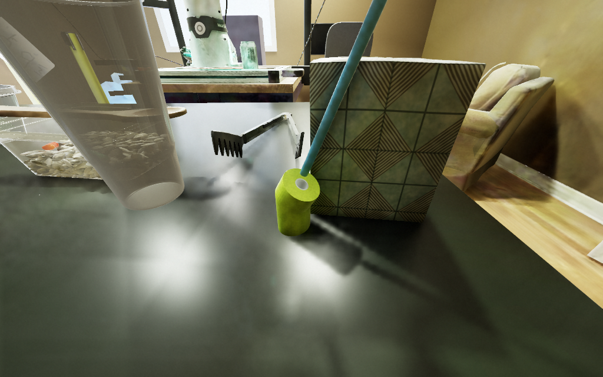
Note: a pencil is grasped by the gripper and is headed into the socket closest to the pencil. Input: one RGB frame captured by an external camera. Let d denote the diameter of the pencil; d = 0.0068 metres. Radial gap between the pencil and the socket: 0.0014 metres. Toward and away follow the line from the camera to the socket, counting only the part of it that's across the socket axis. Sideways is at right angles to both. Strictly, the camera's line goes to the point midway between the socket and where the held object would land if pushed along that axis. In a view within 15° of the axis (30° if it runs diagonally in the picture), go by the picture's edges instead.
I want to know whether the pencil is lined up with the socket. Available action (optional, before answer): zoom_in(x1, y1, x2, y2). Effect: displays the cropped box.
zoom_in(250, 120, 350, 220)
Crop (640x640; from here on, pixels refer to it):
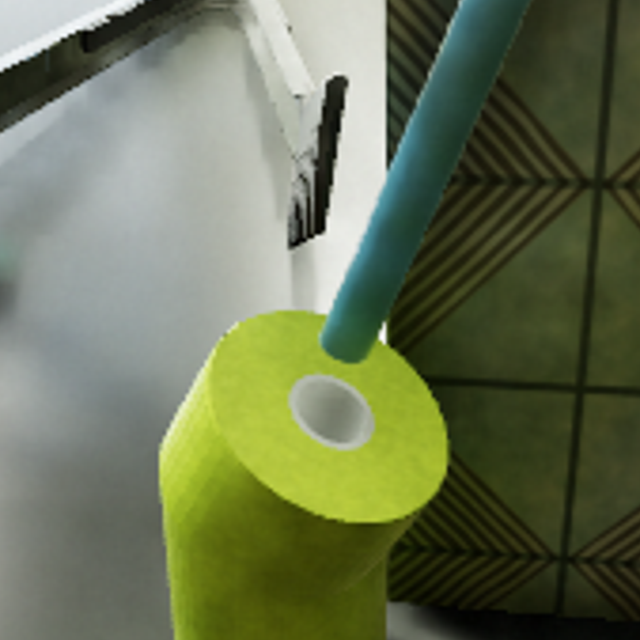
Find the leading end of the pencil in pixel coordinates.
(341, 351)
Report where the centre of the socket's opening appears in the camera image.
(332, 411)
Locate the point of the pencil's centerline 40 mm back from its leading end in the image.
(470, 58)
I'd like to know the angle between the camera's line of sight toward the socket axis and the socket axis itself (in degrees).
45 degrees
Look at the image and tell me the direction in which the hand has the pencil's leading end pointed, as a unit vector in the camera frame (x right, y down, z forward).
[-0.34, 0.75, 0.57]
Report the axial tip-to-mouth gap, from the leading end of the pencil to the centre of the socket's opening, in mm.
5 mm
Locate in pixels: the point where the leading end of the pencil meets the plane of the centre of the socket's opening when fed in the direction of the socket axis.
(325, 376)
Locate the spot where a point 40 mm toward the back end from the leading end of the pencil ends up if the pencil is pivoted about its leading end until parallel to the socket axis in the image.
(502, 111)
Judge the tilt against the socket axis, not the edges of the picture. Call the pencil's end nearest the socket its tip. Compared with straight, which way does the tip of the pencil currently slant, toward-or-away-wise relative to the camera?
Toward the camera
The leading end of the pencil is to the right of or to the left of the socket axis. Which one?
Left
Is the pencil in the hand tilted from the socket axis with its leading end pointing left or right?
Right
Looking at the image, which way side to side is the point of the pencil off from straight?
Right
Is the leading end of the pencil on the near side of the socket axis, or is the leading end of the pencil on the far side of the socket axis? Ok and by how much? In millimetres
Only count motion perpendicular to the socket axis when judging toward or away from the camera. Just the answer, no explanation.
Far side, 4 mm
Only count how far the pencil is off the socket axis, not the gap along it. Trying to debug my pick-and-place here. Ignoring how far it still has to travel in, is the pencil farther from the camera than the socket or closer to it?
Farther
